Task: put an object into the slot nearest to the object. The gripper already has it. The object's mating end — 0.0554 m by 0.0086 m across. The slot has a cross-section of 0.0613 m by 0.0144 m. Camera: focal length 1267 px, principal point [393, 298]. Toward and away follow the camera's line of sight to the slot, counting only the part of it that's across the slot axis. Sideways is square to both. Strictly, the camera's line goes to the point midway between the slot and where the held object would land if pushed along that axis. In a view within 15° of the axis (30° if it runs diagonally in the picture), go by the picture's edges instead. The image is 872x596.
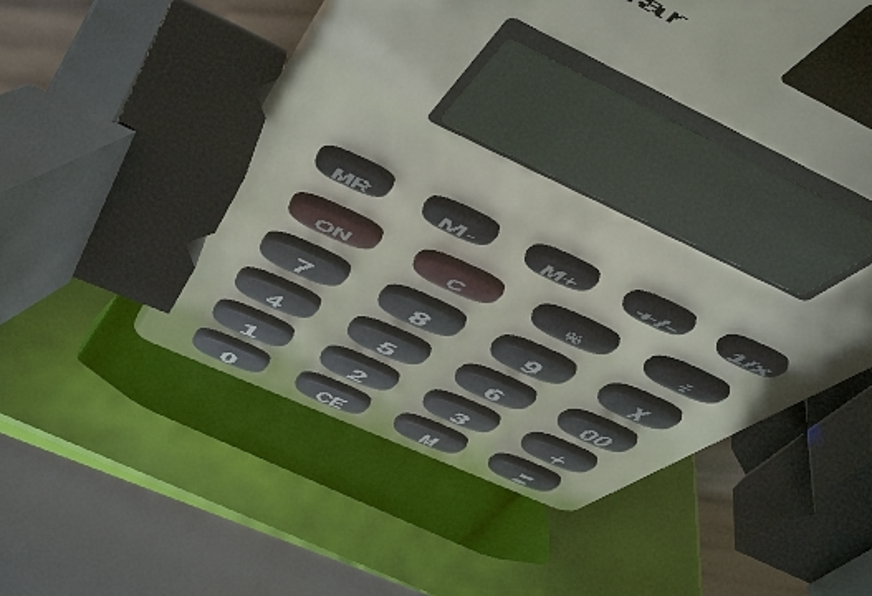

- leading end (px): [359, 405]
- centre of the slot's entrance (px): [333, 435]
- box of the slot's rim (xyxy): [77, 290, 549, 562]
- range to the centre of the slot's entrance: 14.8 cm
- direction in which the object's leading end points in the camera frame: [-0.41, 0.38, 0.83]
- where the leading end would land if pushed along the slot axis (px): [331, 433]
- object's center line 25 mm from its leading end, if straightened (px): [480, 280]

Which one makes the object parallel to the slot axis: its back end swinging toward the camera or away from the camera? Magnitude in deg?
away, 14°

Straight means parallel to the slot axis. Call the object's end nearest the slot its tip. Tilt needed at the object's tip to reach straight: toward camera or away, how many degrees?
Toward, 14°

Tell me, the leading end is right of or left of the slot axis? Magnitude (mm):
left, 0.2 mm

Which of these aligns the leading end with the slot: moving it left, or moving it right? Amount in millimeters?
right, 0.2 mm
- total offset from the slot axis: 0.2 mm
